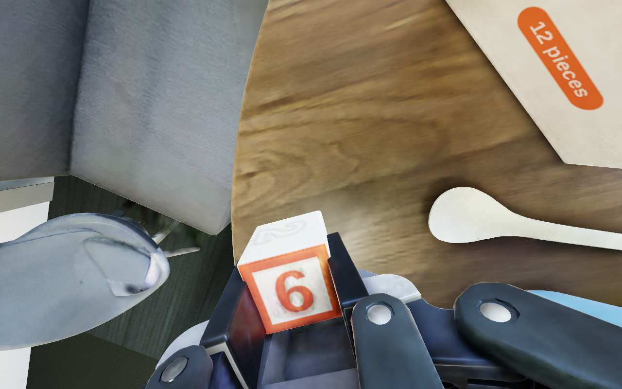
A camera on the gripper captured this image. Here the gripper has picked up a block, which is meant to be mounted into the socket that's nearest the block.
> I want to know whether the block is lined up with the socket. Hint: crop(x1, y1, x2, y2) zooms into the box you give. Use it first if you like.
crop(180, 159, 410, 389)
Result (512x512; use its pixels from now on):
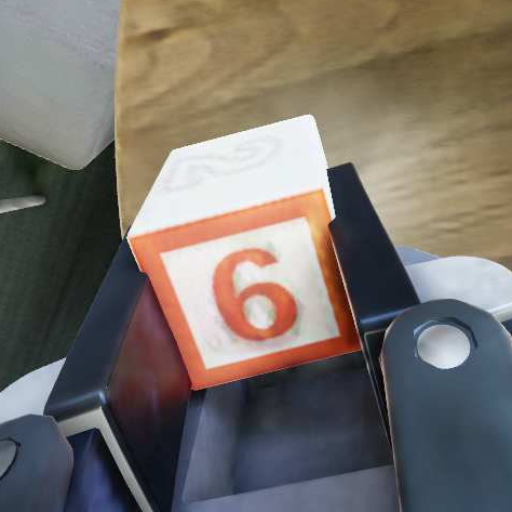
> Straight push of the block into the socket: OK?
Not yet. Tilt the block's tail end 2.4° away from the viewer, pivoting on its leading end. Turn it 2.2° clockwise, as seen from its tail end. Shift the block 11.6 mm toward the viewer. Then guide it straight in.
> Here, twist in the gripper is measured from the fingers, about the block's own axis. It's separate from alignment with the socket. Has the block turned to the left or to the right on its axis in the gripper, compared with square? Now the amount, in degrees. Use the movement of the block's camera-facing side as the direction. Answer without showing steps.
left, 2.7°
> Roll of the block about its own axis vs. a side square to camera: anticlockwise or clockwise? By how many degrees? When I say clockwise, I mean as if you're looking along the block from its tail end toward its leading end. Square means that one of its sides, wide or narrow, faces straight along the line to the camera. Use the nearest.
clockwise, 12.6°
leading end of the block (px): (280, 304)
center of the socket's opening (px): (302, 374)
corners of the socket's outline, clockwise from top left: (222, 319), (386, 285), (429, 460), (180, 504)
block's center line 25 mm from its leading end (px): (242, 186)
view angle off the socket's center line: 47.1°
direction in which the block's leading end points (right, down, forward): [0.26, 0.93, 0.26]
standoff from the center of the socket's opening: 5.3 mm
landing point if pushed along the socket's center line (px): (288, 328)
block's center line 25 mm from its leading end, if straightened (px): (243, 183)
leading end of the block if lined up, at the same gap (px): (294, 347)
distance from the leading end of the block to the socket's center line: 11.6 mm
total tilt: 2.5°
